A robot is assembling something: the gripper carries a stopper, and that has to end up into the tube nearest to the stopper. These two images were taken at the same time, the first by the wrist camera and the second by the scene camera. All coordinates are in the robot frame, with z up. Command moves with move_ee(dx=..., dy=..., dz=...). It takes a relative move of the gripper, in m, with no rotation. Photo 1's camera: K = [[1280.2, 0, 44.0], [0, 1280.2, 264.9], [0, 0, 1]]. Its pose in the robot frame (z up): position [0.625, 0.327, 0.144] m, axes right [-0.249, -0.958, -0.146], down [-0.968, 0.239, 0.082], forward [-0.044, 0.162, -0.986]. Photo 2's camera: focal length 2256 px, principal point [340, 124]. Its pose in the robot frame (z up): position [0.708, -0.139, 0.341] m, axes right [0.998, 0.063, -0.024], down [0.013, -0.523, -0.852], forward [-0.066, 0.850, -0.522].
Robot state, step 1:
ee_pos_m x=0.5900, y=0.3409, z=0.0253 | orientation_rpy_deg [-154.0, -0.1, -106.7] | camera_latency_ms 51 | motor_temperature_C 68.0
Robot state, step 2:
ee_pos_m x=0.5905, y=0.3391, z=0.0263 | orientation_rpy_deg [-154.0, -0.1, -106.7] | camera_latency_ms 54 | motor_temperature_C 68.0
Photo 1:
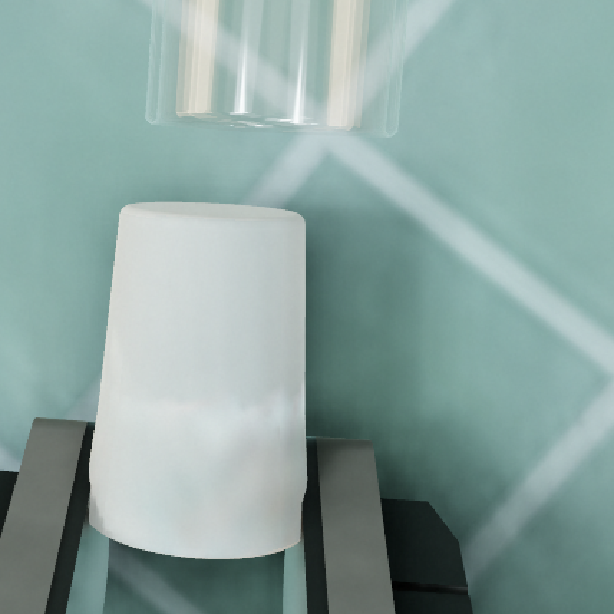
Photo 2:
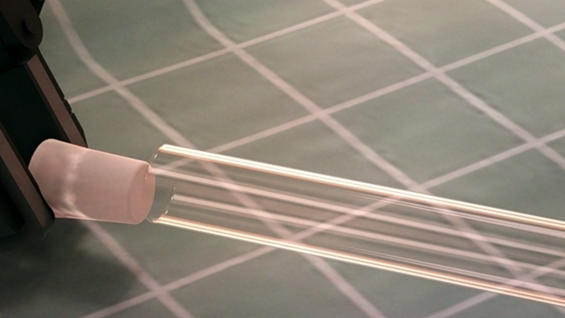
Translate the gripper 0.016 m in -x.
move_ee(dx=-0.0160, dy=0.0000, dz=0.0000)
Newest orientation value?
[-154.0, -0.1, -106.7]
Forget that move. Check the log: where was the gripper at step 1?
x=0.5900, y=0.3409, z=0.0253
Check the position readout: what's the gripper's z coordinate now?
0.0263 m
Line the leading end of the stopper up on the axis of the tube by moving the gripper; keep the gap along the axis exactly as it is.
move_ee(dx=-0.0013, dy=-0.0040, dz=0.0072)
